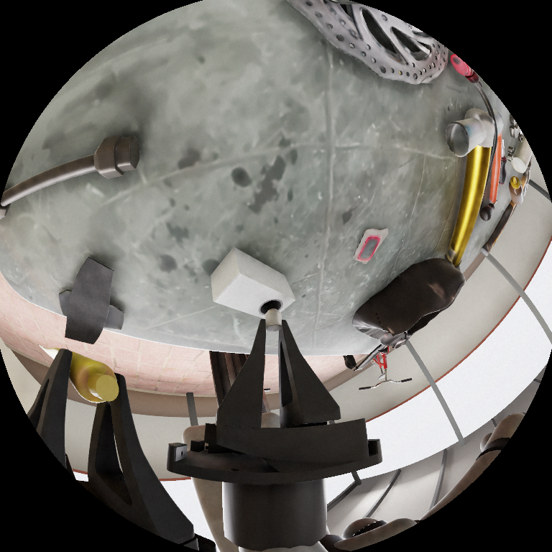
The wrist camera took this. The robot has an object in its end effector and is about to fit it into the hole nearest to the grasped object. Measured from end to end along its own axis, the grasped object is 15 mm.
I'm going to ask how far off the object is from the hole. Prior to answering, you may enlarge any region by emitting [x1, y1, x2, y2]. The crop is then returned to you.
[210, 250, 310, 350]
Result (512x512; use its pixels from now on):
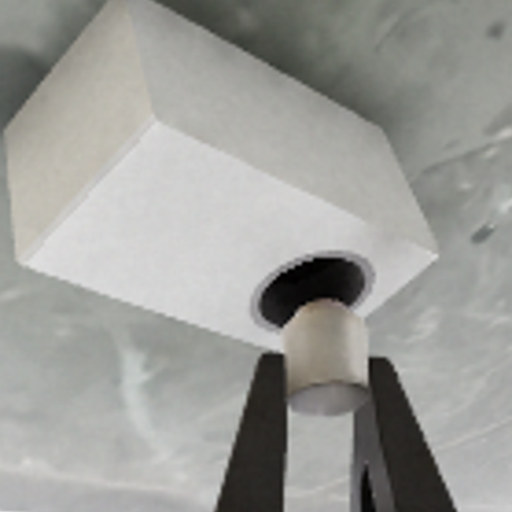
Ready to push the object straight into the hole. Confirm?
No. Tilt the object's back end 12° right, pivoting on its leading end. Then slide it straight in.
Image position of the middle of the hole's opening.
(312, 294)
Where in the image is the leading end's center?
(321, 312)
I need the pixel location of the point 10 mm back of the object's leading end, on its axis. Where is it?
(327, 372)
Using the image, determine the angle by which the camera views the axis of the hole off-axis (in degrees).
55°
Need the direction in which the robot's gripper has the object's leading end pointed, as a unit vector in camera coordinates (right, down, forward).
[-0.10, -0.74, 0.67]
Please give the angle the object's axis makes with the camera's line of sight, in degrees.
58°
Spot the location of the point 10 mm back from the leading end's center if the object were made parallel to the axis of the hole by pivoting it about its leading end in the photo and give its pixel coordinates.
(341, 368)
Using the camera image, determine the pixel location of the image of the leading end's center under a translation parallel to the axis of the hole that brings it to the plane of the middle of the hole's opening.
(314, 292)
